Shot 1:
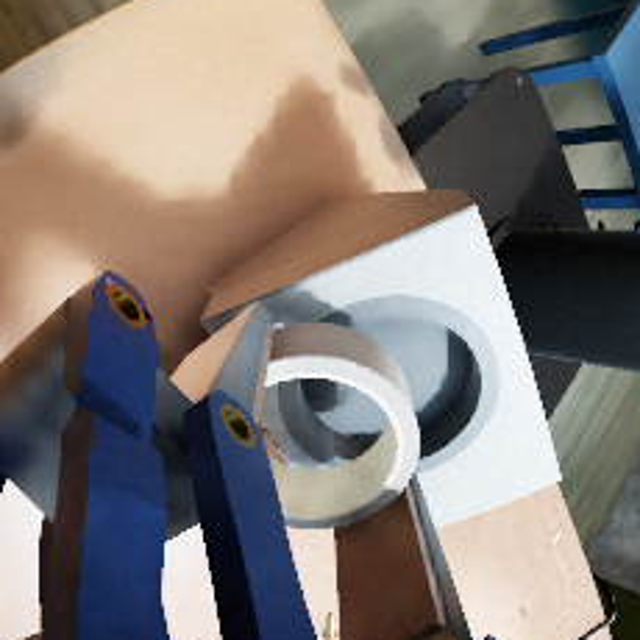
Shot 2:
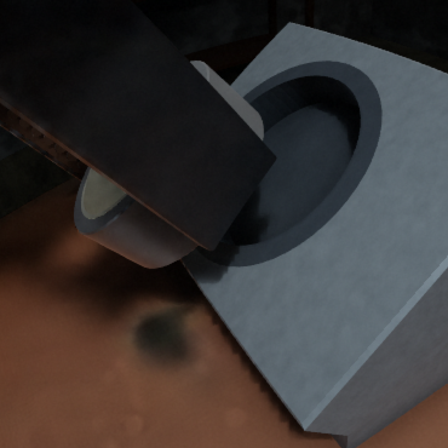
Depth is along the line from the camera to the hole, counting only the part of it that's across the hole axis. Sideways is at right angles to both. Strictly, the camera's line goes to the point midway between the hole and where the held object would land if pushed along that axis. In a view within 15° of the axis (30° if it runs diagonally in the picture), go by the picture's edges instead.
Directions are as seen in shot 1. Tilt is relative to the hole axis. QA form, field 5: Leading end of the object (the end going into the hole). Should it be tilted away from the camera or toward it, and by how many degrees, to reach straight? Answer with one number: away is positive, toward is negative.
-5°
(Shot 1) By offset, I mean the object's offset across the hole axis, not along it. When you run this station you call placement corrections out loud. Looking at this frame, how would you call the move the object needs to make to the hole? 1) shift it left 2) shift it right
2
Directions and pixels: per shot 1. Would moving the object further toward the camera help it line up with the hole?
No
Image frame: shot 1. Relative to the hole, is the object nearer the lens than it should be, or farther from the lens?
Nearer
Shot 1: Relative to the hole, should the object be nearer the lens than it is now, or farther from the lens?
Farther
